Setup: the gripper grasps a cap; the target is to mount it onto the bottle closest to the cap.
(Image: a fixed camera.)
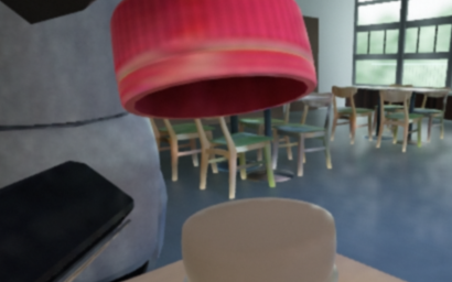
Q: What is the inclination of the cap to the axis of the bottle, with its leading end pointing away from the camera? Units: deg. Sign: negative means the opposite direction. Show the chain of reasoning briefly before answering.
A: If it were straight, the cap would be seen about 86° from end-on
It's seen about 102° from end-on
Its tail end leans 102 - 86 = 16° away from the camera, so its leading end points toward the camera
So: -16

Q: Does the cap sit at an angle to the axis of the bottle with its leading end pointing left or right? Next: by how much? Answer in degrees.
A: 7° right
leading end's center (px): (225, 100)
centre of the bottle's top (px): (260, 220)
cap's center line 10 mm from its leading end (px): (217, 54)
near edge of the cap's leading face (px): (215, 75)
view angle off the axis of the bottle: 69°
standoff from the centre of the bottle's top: 29.2 mm
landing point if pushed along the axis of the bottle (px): (234, 222)
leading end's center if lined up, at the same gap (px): (255, 100)
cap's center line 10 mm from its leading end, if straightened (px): (222, 51)
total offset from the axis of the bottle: 6.4 mm
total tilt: 17°
